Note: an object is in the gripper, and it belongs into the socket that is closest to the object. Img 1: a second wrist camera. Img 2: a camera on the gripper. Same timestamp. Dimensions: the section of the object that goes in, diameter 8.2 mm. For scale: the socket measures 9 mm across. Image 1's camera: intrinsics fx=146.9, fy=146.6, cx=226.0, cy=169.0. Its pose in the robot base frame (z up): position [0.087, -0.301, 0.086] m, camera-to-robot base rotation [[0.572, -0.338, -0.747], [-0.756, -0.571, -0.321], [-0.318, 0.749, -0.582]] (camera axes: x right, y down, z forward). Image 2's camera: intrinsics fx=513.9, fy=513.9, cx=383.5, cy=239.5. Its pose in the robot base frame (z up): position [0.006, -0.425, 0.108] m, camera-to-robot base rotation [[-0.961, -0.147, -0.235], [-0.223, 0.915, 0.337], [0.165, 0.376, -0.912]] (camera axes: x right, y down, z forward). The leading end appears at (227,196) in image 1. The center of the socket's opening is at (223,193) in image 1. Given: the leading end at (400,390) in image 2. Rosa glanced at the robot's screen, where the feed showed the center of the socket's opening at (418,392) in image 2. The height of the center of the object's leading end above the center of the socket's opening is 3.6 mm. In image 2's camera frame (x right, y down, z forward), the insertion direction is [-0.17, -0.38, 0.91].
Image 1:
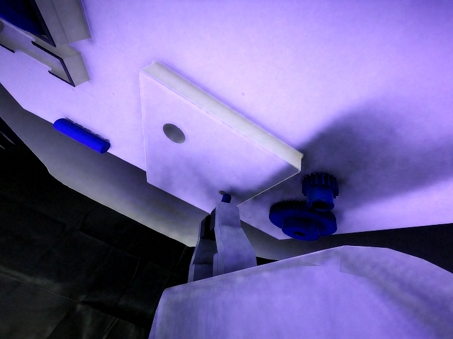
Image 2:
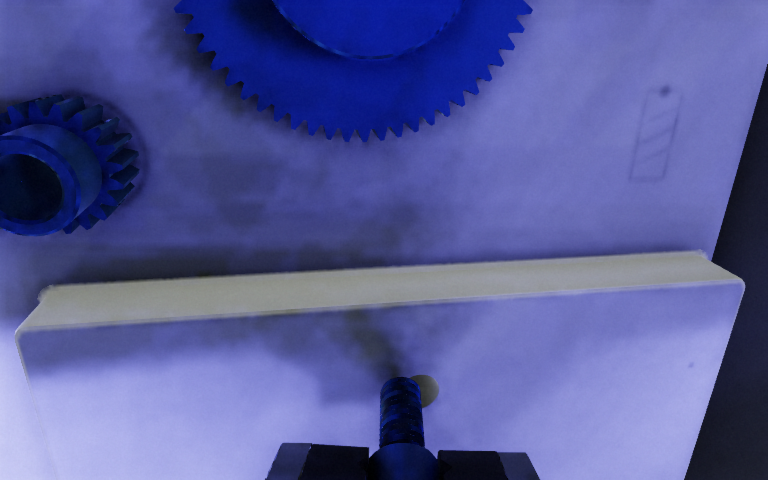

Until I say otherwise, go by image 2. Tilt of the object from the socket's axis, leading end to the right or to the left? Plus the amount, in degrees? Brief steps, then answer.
Leading end at (400,390)
20 mm back along its center line: (401,469)
If it were straight, that would be at (423,466)
The difference has a component of 21.6 px to the left
At about 5.87 px/mm, that's 21.6 / 5.87 = 3.7 mm
Its back end leans asin(3.7 / 20) = 11° that way, so its leading end points to the right
So: 11 deg right

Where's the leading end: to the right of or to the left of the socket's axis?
left

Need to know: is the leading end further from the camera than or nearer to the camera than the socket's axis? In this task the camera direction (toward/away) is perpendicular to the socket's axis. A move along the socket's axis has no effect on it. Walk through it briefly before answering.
Image 2: leading end at (400,390), socket at (418,392)
Image 1: leading end at (227,196), socket at (223,193)
Let g be the gap along the axis, d the offset away from image 2's camera, and s the offset to the right in image 2
s ≈ -3.6 mm
In image 2 it looks -1.5 mm out along the axis: 0.66 g + 0.75 d + 0.02 s = -1.5
In image 1 it looks 1.5 mm out along the axis: 0.89 g + 0.02 d + 0.45 s = 1.5
Solving: g = 3.6 mm, d = -5.1 mm
So: nearer
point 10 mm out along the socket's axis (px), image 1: (219,201)
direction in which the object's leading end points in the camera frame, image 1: [0.26, -0.64, 0.72]
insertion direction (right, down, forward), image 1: [0.32, -0.75, 0.58]
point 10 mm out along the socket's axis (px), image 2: (430,425)
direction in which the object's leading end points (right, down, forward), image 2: [0.02, -0.40, 0.91]
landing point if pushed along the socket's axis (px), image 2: (397,380)
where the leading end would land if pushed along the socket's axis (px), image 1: (228,193)
